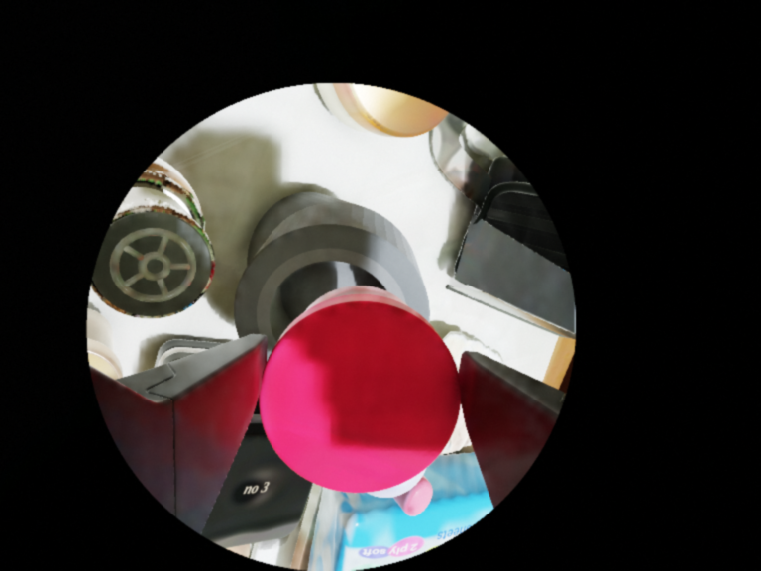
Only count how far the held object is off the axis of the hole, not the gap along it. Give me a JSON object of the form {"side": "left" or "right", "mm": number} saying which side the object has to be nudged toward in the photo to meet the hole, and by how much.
{"side": "left", "mm": 11}
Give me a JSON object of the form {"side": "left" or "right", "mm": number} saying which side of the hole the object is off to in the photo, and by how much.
{"side": "right", "mm": 11}
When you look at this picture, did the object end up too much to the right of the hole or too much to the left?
right
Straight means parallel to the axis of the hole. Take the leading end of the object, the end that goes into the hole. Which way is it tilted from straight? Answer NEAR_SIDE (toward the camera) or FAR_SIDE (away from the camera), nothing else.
FAR_SIDE
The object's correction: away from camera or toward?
Away from the camera.
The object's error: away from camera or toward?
Toward the camera.
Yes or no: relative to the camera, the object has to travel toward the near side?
No
